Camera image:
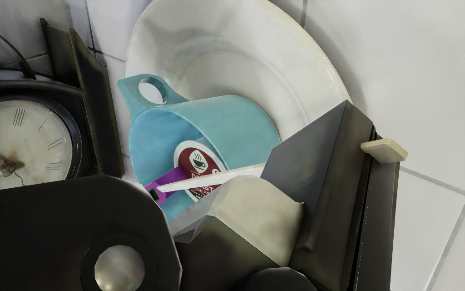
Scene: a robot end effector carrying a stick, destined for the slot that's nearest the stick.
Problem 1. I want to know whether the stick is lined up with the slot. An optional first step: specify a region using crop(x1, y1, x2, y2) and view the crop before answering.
crop(100, 130, 200, 230)
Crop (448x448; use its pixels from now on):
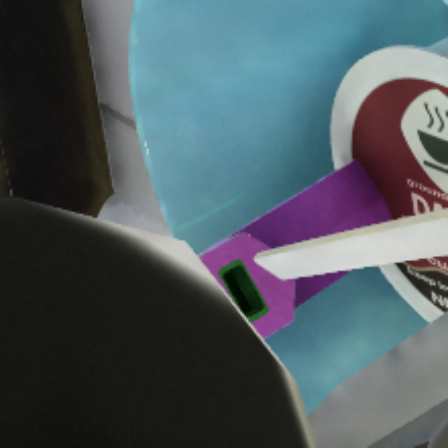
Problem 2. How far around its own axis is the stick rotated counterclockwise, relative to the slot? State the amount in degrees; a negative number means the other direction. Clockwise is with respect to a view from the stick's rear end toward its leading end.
+27
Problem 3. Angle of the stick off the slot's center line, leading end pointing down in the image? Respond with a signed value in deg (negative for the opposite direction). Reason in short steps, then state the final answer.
Leading end at (270, 266)
50 mm back along its center line: (373, 249)
If it were straight, that would be at (356, 242)
The difference has a component of 6.6 px down in the image
At about 9.92 px/mm, that's 6.6 / 9.92 = 0.7 mm
Its rear end leans asin(0.7 / 50) = 1° that way, so its leading end points up in the image
So: -1
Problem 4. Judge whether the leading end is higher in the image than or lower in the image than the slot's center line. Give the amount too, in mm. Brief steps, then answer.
Leading end at (270, 266), slot at (243, 291)
Gap along the axis ≈ 2.6 mm
Pushed straight in, it lands at (267, 267)
Its miss has a component of 24.3 px up in the image
Scale that way ≈ 7.85 px/mm
Offset = 24.3 / 7.85 = 3.1 mm
So: Higher, 3.1 mm
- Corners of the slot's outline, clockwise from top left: (221, 274), (240, 263), (265, 307), (246, 319)
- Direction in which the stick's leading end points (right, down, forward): [-0.38, 0.14, 0.92]
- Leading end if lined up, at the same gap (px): (246, 290)
